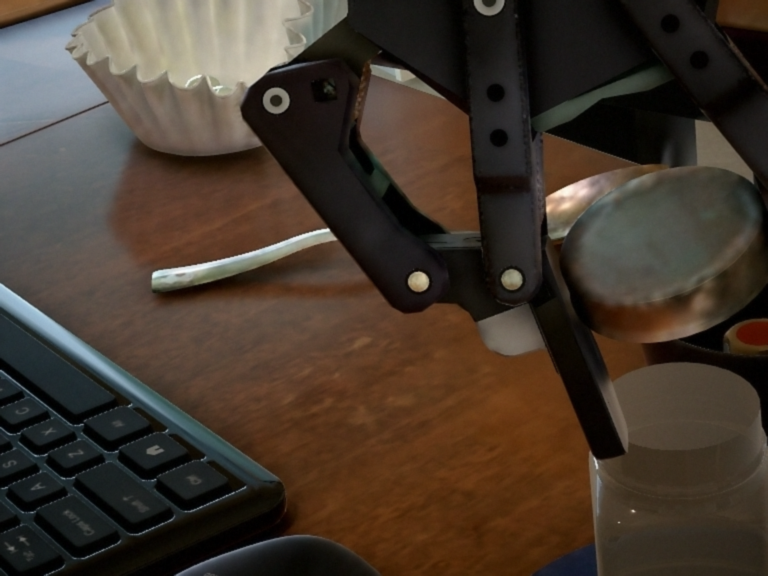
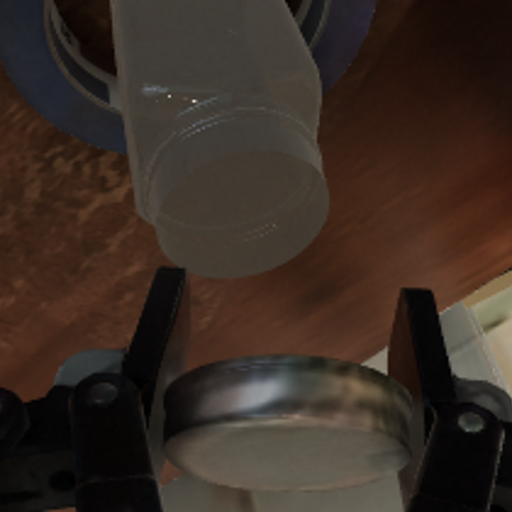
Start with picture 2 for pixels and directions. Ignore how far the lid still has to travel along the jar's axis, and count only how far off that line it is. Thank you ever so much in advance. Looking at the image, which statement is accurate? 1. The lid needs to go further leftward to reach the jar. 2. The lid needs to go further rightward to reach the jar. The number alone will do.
2

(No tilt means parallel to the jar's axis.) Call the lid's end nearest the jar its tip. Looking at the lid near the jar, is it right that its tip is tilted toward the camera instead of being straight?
Yes

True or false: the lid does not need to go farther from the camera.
True

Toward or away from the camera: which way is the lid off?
Away from the camera

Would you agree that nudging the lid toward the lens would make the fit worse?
No

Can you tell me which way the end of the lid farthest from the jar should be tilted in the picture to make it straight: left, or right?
Right
